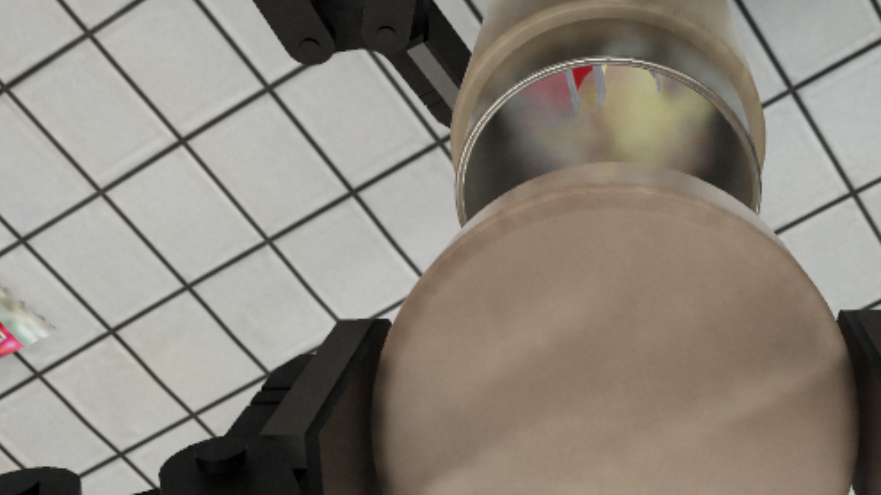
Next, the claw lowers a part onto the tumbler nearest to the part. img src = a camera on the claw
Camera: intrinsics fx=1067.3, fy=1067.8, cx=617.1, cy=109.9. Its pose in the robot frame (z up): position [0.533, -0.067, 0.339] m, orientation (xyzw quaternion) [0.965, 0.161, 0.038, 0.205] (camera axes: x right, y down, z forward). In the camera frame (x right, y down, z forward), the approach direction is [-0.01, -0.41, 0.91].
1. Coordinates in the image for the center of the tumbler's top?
(608, 198)
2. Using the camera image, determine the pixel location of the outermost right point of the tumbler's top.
(763, 198)
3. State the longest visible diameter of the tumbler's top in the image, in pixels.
308
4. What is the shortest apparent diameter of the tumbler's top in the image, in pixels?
270
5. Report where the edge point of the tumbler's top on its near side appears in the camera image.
(607, 53)
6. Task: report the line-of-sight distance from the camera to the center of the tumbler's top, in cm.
19.6 cm
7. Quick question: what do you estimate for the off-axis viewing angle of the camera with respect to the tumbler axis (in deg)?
29
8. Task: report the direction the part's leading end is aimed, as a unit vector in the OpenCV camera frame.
[0.01, -0.07, 1.00]
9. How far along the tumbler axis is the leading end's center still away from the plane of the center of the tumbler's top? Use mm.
40.0 mm
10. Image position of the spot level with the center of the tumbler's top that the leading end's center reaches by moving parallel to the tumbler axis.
(615, 234)
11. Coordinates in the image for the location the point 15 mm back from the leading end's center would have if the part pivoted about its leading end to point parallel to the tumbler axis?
(616, 437)
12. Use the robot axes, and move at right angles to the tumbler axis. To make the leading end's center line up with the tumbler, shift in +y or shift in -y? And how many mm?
6.7 mm +y
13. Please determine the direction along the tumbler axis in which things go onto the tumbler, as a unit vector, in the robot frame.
[0.00, 0.00, -1.00]
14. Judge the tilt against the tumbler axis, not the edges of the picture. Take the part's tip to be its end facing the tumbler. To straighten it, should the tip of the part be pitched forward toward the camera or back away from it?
The tip should be pitched forward toward the camera.
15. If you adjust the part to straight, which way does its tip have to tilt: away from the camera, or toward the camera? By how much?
Toward the camera, 20 degrees
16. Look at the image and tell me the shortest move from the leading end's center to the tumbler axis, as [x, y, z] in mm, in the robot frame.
[-3.6, 6.7, 0.0]
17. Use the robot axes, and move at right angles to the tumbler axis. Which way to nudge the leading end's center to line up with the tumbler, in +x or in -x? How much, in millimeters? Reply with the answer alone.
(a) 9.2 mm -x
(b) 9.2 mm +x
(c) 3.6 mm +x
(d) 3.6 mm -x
d
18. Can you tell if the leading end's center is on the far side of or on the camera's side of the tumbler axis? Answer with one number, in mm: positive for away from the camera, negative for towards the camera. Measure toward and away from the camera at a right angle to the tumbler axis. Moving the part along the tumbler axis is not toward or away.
7.5
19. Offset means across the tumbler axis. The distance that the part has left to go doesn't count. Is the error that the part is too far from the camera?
Yes
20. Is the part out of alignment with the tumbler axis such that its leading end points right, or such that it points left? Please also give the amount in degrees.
1° right
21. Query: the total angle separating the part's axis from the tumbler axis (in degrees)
20
